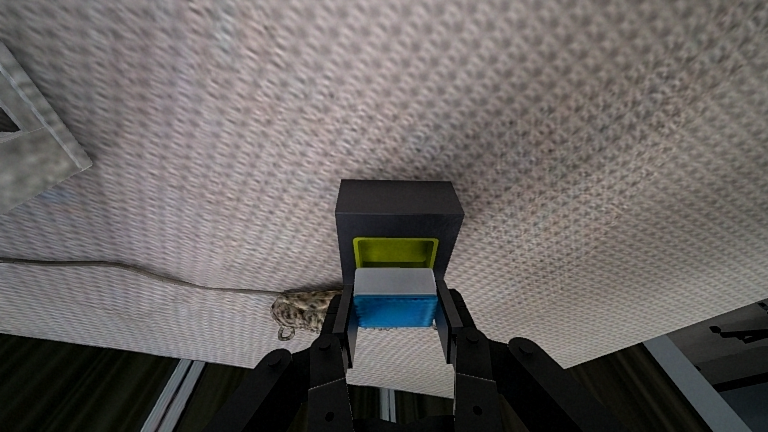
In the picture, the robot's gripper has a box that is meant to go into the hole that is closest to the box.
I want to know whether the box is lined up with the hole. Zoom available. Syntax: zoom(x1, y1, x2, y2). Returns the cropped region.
zoom(350, 220, 490, 360)
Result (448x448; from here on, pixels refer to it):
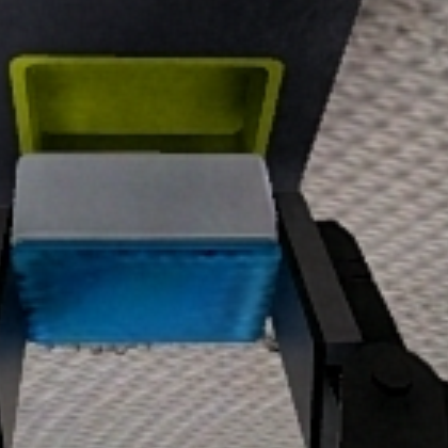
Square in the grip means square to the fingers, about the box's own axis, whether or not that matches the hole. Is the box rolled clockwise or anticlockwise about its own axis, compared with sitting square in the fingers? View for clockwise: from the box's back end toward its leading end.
Clockwise
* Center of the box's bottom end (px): (140, 202)
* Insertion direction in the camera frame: [-0.03, -0.65, 0.76]
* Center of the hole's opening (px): (144, 124)
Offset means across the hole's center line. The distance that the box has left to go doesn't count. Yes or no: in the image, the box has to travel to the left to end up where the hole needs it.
No
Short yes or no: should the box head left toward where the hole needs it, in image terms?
No
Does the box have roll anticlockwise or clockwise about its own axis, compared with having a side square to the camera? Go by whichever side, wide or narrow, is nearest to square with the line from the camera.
Clockwise
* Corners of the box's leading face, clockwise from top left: (18, 149), (271, 150), (244, 248), (25, 248)
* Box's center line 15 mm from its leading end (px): (144, 275)
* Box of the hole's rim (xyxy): [24, 63, 276, 177]
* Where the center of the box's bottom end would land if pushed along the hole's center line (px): (135, 134)
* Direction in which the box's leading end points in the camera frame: [-0.02, -0.65, 0.76]
